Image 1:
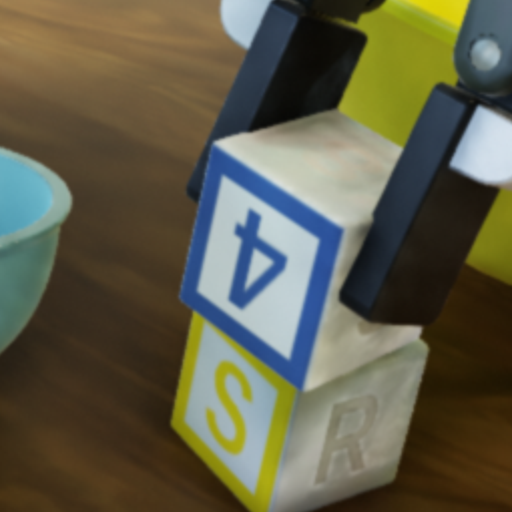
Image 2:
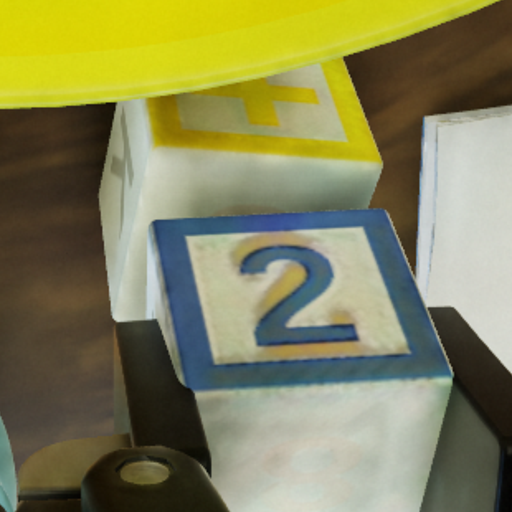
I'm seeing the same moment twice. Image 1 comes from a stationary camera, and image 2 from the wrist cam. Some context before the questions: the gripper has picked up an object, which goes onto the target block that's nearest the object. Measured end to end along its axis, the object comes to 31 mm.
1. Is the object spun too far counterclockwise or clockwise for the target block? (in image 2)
Counterclockwise

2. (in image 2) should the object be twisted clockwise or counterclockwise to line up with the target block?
clockwise

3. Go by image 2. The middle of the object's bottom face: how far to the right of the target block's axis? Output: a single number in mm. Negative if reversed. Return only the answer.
0.5

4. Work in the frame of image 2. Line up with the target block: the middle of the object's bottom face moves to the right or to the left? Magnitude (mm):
0.5 mm left

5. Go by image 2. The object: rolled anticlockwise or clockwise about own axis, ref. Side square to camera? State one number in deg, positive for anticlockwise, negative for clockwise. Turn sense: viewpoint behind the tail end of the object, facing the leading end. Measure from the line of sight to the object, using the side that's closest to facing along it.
-14

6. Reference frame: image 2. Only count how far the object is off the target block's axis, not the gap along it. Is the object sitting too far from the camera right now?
Yes

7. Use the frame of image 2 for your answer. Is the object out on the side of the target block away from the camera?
Yes

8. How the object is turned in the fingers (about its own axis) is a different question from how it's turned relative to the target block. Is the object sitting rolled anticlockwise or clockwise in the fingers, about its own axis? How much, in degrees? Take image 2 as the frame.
1° anticlockwise

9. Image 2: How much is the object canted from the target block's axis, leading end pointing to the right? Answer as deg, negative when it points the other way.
-1
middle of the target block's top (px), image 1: (313, 316)
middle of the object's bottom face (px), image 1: (299, 320)
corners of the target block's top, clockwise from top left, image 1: (194, 288), (326, 256), (433, 345), (298, 386)
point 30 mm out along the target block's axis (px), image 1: (348, 163)
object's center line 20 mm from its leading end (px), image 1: (323, 217)
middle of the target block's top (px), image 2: (243, 248)
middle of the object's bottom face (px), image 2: (259, 300)
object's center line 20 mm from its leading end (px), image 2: (287, 412)
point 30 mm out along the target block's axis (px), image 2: (284, 420)
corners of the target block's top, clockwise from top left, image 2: (149, 144), (387, 163), (324, 338), (110, 326)
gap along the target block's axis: 2.8 mm
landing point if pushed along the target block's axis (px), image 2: (256, 286)
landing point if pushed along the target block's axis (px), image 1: (295, 334)
